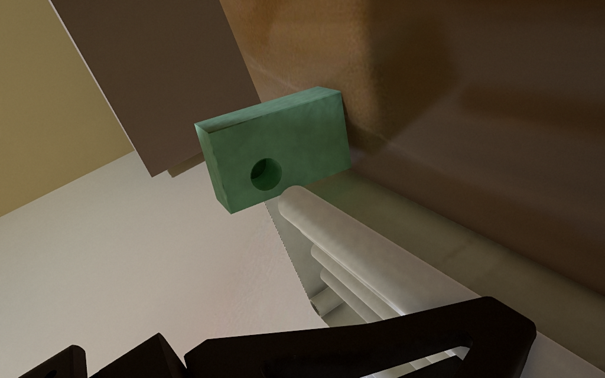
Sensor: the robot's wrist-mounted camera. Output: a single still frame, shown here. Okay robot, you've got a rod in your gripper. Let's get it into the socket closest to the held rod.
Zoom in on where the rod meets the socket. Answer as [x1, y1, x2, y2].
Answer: [220, 120, 380, 280]
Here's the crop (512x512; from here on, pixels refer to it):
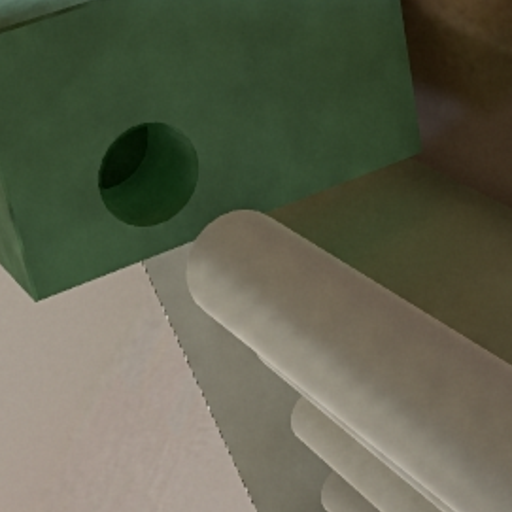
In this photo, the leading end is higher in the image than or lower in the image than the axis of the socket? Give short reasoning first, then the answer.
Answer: Leading end at x=237, y=264, socket at x=149, y=175
Gap along the axis ≈ 31.6 mm
Pushed straight in, it lands at x=155, y=204
Its miss has a component of 29.9 px down in the image
Scale that way ≈ 5.65 px/mm
Offset = 29.9 / 5.65 = 5.3 mm
Answer: lower
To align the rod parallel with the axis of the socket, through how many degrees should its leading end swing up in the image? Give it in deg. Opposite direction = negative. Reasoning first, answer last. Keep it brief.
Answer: Leading end at x=237, y=264
50 mm back along its center line: x=422, y=394
If it were straight, that would be at x=419, y=397
The difference has a component of 2.7 px up in the image
At about 7.47 px/mm, that's 2.7 / 7.47 = 0.4 mm
Its rear end leans asin(0.4 / 50) = 0° that way
Answer: 0
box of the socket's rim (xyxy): [98, 121, 198, 227]
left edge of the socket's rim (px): x=98, y=182
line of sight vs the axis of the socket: 28 degrees
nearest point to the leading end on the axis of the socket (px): x=231, y=232
